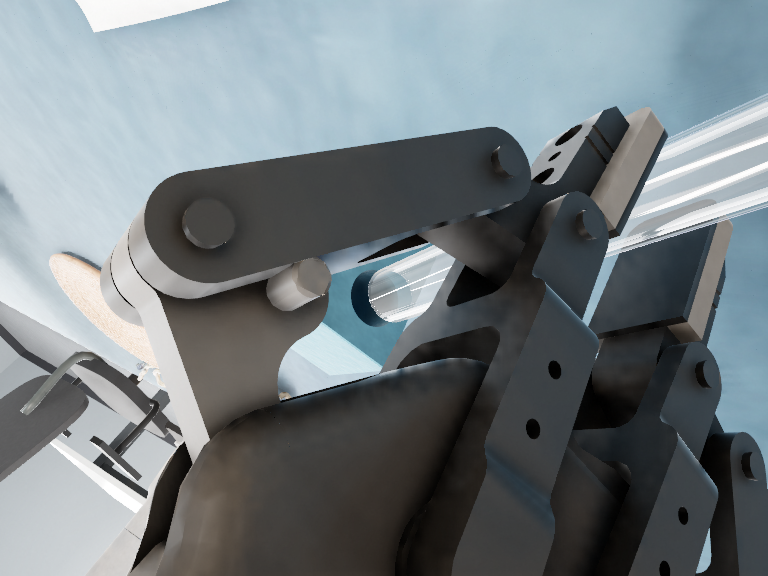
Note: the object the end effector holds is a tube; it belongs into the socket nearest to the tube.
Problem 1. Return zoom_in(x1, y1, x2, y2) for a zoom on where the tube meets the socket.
zoom_in(330, 220, 470, 360)
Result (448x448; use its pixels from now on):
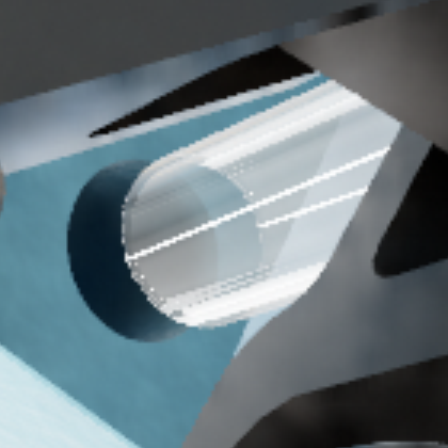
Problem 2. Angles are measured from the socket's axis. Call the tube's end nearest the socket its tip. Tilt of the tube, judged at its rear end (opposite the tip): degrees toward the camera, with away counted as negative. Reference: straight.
2°
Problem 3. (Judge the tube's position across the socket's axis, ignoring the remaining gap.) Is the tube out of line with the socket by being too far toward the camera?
No
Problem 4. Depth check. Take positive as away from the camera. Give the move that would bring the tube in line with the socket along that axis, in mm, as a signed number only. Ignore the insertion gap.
-6
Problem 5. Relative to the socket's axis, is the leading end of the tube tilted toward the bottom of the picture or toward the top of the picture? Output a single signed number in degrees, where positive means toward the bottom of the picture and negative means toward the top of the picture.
4
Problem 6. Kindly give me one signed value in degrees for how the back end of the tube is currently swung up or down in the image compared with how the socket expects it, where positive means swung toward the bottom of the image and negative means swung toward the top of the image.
-4°
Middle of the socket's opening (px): [144, 250]
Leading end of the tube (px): [195, 240]
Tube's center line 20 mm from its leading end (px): [304, 198]
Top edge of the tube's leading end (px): [170, 155]
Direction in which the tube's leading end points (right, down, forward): [-0.55, 0.22, 0.81]
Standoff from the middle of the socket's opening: 2 mm
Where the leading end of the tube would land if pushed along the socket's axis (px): [184, 243]
